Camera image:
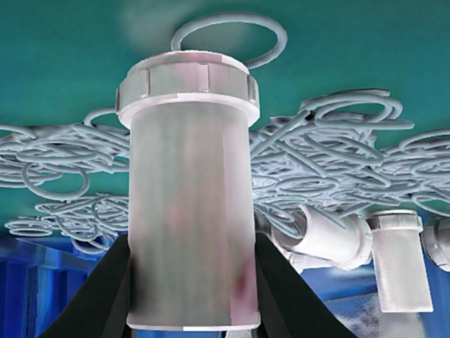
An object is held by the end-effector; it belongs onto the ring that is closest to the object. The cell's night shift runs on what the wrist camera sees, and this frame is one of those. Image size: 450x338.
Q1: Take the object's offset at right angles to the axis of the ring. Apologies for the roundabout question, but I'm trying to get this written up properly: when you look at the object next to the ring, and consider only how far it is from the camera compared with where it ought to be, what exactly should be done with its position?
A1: Move it closer to the camera

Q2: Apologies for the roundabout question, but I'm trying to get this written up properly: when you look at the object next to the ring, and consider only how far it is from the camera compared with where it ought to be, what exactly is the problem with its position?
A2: It's too far from the camera

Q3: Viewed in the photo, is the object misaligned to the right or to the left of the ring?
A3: Left

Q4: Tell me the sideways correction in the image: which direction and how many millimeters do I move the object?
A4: Right, 8.9 mm

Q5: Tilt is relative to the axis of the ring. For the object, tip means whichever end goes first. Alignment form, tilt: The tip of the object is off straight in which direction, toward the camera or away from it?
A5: The tip is off straight by 2° toward the camera.

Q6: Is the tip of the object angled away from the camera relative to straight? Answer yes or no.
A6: no

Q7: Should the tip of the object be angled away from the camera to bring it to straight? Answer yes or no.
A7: yes
